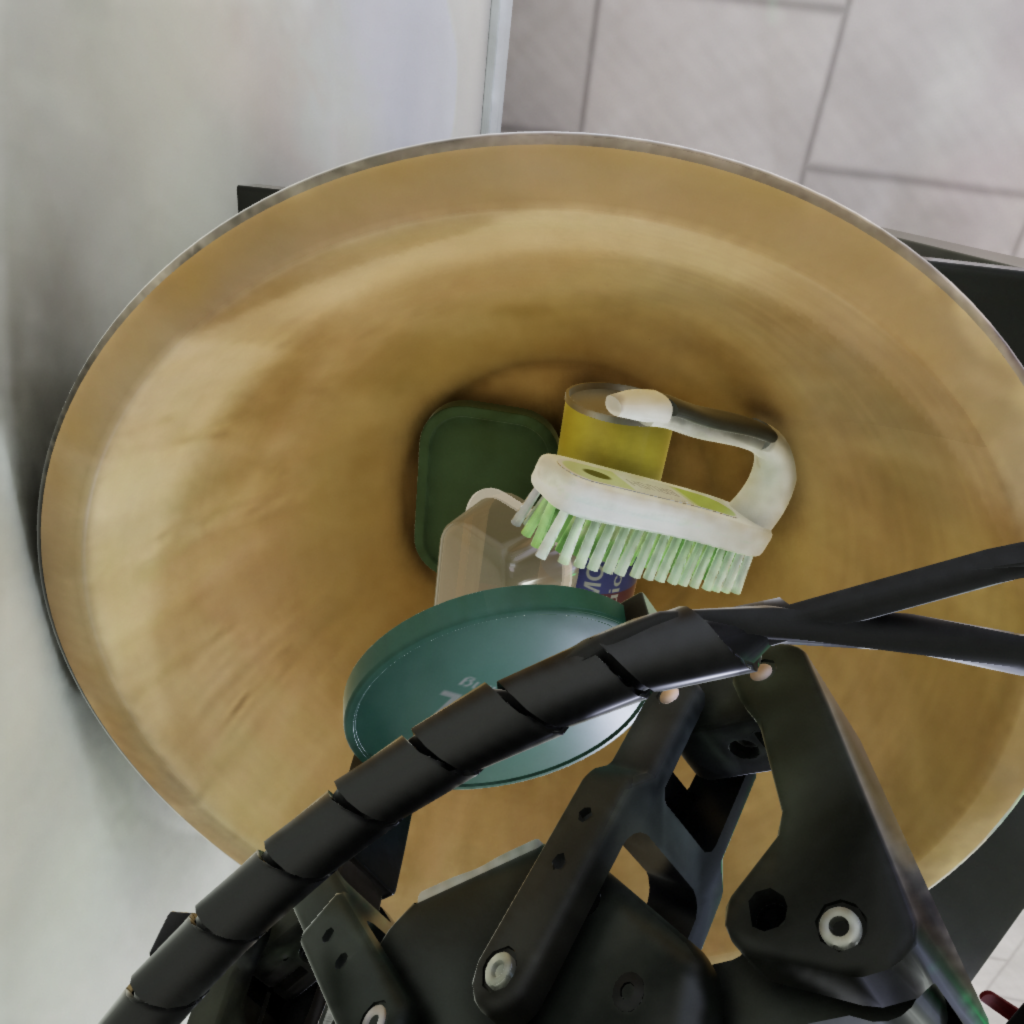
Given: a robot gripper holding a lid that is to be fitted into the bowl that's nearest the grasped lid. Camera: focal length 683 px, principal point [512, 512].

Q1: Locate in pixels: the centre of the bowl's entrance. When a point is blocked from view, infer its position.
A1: [521, 694]
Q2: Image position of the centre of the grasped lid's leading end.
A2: [502, 688]
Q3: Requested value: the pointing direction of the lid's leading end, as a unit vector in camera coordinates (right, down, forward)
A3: [-0.19, -0.67, 0.72]
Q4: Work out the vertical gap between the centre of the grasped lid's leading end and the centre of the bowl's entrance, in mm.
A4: 19.8
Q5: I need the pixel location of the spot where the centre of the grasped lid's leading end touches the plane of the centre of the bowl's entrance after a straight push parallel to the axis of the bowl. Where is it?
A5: [510, 645]
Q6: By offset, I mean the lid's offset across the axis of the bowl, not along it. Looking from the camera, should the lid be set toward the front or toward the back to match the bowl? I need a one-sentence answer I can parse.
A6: It should be set toward the back.
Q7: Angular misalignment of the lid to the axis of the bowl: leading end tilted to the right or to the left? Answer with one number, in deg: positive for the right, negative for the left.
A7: -20
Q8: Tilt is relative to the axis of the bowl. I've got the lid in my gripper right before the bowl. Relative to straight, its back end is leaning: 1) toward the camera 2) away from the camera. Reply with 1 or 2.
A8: 2
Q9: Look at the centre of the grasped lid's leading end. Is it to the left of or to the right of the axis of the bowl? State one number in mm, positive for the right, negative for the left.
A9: -6.1
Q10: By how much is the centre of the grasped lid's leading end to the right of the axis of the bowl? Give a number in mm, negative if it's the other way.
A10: -6.1
